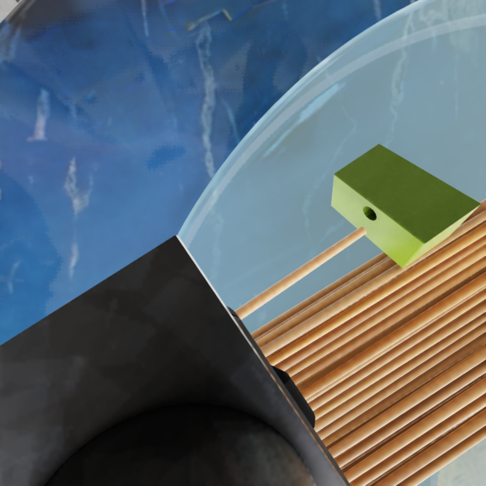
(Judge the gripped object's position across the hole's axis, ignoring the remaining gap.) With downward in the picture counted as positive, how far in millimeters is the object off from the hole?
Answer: +6 mm

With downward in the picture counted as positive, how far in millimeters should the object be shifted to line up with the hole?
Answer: -6 mm

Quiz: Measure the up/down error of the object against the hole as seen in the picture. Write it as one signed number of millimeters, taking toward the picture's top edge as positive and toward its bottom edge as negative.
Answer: -6 mm

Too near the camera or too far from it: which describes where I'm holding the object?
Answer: Too near the camera.

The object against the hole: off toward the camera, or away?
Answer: toward the camera

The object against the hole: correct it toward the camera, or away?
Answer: away
